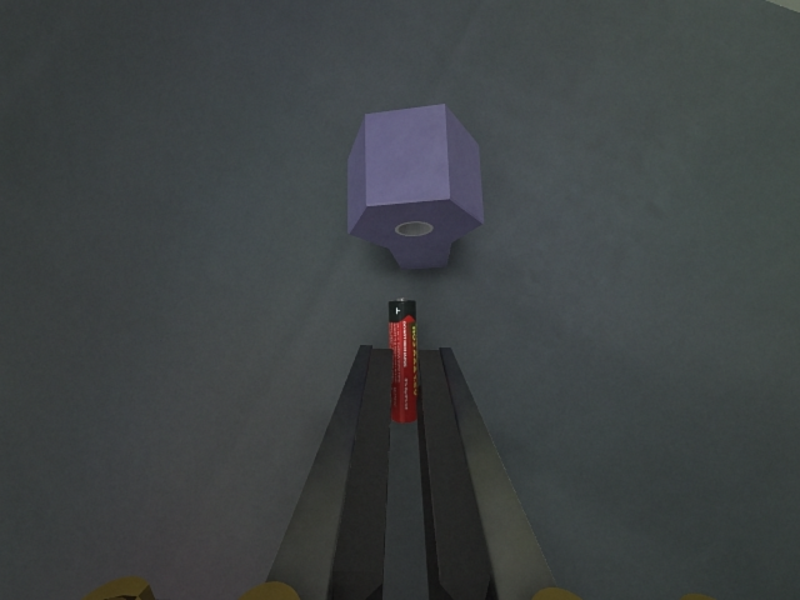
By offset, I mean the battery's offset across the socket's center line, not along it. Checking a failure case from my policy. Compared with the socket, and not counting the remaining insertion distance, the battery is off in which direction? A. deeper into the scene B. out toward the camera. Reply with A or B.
A

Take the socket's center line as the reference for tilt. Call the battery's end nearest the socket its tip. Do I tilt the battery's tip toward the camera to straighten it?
No.

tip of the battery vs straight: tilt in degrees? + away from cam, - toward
-10°

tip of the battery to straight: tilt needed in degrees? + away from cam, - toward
+10°

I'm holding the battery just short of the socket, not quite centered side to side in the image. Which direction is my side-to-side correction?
Rightward.

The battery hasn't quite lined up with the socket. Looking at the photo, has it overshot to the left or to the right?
It has overshot to the left.
